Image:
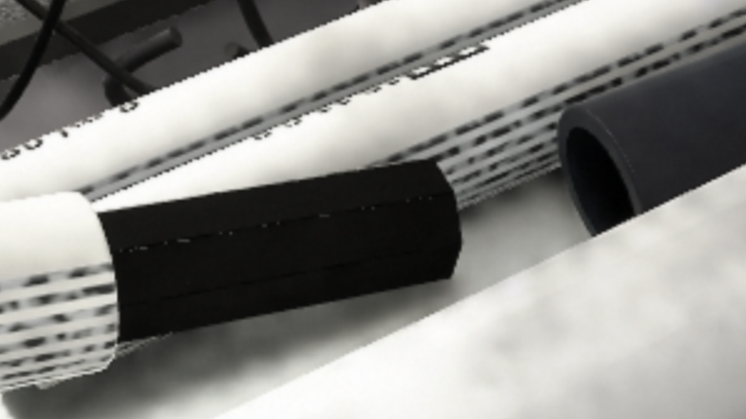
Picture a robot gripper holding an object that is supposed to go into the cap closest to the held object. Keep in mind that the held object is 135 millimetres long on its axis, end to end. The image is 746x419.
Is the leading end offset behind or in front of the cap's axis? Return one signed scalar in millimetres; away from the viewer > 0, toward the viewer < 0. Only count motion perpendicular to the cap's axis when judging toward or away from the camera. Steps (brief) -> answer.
Leading end at (430, 218), cap at (603, 189)
Gap along the axis ≈ 20.5 mm
Pushed straight in, it lands at (597, 151)
Its miss has a component of 9.3 px toward the viewer
Scale that way ≈ 3.26 px/mm
Offset = 9.3 / 3.26 = 2.9 mm
Answer: -2.9
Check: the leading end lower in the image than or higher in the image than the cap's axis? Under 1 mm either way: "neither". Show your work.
Leading end at (430, 218), cap at (603, 189)
Gap along the axis ≈ 20.5 mm
Pushed straight in, it lands at (597, 151)
Its miss has a component of 38.4 px toward the top of the picture
Scale that way ≈ 9.13 px/mm
Offset = 38.4 / 9.13 = 4.2 mm
Answer: Higher
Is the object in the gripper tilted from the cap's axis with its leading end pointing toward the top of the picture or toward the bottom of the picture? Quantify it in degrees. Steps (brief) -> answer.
Leading end at (430, 218)
30 mm back along its center line: (169, 266)
If it were straight, that would be at (171, 323)
The difference has a component of 52.2 px toward the top of the picture
At about 9.87 px/mm, that's 52.2 / 9.87 = 5.3 mm
Its tail end leans asin(5.3 / 30) = 10° that way, so its leading end points toward the bottom of the picture
Answer: Down, 10 deg
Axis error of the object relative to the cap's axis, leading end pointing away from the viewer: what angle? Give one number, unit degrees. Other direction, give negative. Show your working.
If it were straight, the object would be seen about 74° from end-on
It's seen about 63° from end-on
Its tail end leans 74 - 63 = 11° toward the viewer, so its leading end points away from the viewer
Answer: 11
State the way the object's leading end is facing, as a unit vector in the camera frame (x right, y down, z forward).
[0.91, -0.11, 0.40]
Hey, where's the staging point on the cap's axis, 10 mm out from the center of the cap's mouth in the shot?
(524, 222)
